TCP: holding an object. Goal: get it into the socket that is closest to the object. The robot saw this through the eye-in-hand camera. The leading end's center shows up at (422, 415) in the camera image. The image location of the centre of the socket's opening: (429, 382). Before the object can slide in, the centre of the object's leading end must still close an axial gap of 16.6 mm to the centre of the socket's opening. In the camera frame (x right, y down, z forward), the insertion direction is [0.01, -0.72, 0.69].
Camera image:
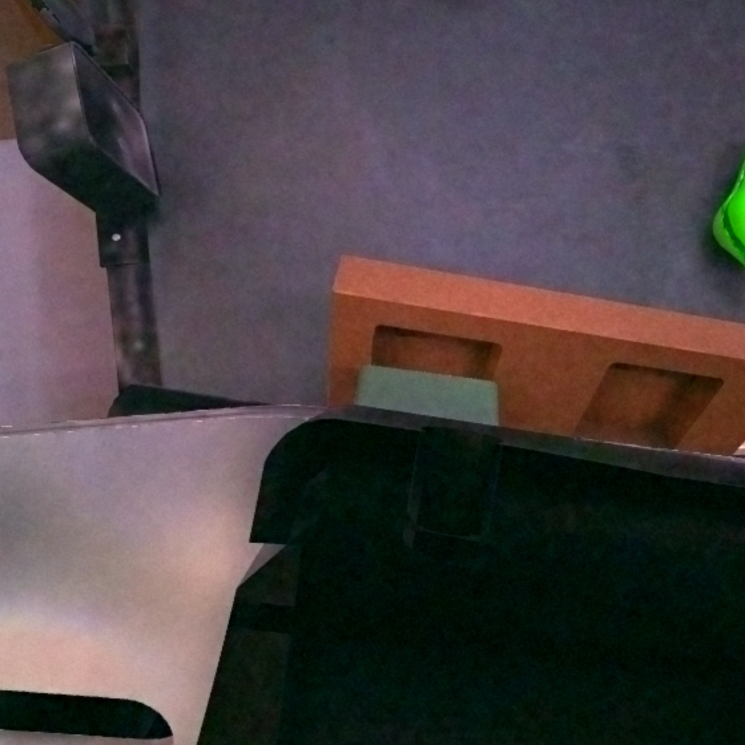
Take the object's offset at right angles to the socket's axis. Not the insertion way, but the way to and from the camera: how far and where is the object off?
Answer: 2.0 mm too close to the camera
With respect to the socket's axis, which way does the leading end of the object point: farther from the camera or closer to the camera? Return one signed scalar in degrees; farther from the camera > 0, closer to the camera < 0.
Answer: -6
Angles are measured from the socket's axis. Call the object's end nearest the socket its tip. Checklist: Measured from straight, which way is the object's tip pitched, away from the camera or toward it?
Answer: The tip is pitched 6° toward the camera.
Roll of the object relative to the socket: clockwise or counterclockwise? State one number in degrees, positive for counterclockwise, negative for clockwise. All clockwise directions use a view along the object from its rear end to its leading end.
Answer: 2
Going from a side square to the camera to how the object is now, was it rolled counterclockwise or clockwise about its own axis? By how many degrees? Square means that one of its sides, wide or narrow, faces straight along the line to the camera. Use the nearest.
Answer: 4° clockwise
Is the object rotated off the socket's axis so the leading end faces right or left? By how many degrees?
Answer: 1° right
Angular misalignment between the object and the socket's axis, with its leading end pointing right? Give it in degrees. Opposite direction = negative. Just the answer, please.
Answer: 1
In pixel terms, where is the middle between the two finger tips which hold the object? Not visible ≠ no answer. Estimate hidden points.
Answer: (417, 461)
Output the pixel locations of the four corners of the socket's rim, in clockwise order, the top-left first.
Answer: (374, 323), (504, 344), (474, 431), (363, 416)
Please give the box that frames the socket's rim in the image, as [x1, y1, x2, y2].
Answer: [363, 323, 504, 431]
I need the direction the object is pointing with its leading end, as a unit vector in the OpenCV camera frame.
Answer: [0.04, -0.79, 0.62]
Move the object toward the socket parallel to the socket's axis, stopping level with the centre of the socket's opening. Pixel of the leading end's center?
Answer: (424, 377)
